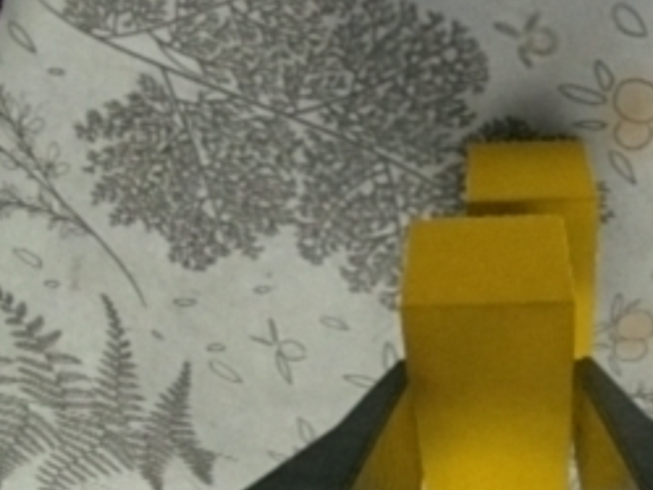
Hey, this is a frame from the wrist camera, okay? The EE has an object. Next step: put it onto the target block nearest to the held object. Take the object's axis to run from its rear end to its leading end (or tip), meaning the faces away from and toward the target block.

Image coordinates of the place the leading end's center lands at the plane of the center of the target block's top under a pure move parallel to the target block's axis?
(490, 292)
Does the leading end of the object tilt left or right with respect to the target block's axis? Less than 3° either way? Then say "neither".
neither
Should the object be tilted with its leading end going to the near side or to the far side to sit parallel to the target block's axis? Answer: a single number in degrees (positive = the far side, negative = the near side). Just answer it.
1.3
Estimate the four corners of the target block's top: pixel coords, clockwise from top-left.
(464, 200), (601, 196), (591, 392), (476, 397)
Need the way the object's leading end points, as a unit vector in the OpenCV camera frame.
[-0.05, -0.53, 0.84]
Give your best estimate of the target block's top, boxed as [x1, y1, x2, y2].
[464, 196, 601, 397]
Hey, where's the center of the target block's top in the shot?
(533, 305)
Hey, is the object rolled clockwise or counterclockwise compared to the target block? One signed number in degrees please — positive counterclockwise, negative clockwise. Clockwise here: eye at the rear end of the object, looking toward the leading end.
0.0
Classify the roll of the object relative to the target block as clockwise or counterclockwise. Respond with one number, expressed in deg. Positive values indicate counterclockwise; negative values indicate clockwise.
0.0
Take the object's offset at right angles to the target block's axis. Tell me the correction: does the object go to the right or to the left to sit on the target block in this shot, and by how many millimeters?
To the right, 9 millimeters
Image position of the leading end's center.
(490, 327)
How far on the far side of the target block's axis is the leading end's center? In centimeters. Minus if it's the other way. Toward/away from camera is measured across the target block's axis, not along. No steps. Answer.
-0.4
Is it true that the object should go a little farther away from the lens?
Yes
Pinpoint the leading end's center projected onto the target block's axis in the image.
(537, 341)
